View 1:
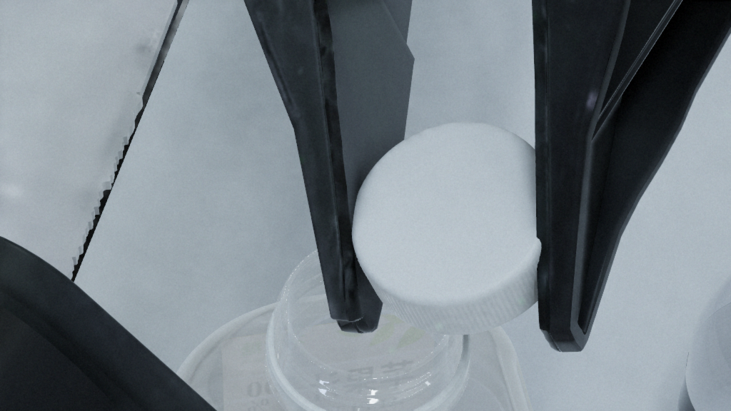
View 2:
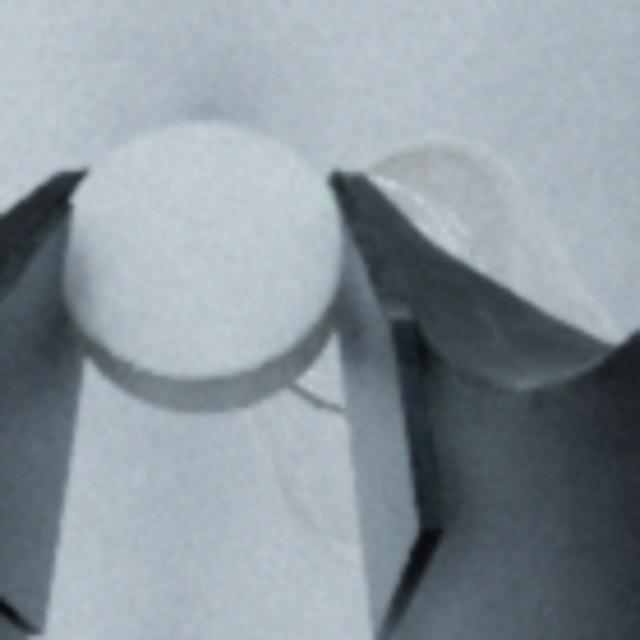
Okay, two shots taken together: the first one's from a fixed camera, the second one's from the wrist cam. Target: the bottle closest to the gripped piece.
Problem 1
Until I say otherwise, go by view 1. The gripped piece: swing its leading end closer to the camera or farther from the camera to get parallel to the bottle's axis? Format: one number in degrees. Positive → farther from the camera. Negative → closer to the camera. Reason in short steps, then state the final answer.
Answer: Leading end at [467, 241]
10 mm back along its center line: [453, 215]
If it were straight, that would be at [470, 208]
The difference has a component of 6.7 px closer to the camera
At about 4.26 px/mm, that's 6.7 / 4.26 = 1.6 mm
Its back end leans asin(1.6 / 10) = 9° that way, so its leading end points farther from the camera
Answer: -9
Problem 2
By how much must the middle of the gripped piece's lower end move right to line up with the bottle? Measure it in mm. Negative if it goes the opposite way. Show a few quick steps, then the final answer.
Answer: Leading end at [467, 241], bottle at [369, 305]
Gap along the axis ≈ 21.3 mm
Pushed straight on, it lands at [461, 307]
Its miss has a component of 91.9 px right
Scale that way ≈ 5.14 px/mm
Offset = 91.9 / 5.14 = 17.9 mm
Answer: -17.9
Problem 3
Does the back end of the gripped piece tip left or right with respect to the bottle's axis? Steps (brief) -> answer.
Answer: Leading end at [467, 241]
10 mm back along its center line: [453, 215]
If it were straight, that would be at [470, 208]
The difference has a component of 16.1 px left
At about 5.44 px/mm, that's 16.1 / 5.44 = 3.0 mm
Its back end leans asin(3.0 / 10) = 17° that way, so its leading end points right
Answer: Left
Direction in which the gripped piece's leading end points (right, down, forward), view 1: [0.29, 0.48, 0.83]
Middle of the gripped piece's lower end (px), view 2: [205, 280]
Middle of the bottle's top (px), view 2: [353, 278]
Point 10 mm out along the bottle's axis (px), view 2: [341, 263]
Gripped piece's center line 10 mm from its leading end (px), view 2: [201, 247]
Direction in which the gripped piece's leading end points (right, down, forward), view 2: [0.02, 0.52, 0.86]
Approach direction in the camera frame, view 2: [0.28, 0.31, 0.91]
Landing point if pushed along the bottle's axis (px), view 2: [248, 311]
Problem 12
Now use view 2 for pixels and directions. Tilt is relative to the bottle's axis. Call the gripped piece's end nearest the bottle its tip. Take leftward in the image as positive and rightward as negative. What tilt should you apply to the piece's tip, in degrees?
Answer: -15°
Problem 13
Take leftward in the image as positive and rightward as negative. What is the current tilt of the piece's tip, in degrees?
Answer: 15°
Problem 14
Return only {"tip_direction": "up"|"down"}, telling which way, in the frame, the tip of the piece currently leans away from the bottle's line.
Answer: {"tip_direction": "down"}
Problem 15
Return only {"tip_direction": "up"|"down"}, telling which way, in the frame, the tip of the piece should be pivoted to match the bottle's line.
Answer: {"tip_direction": "up"}
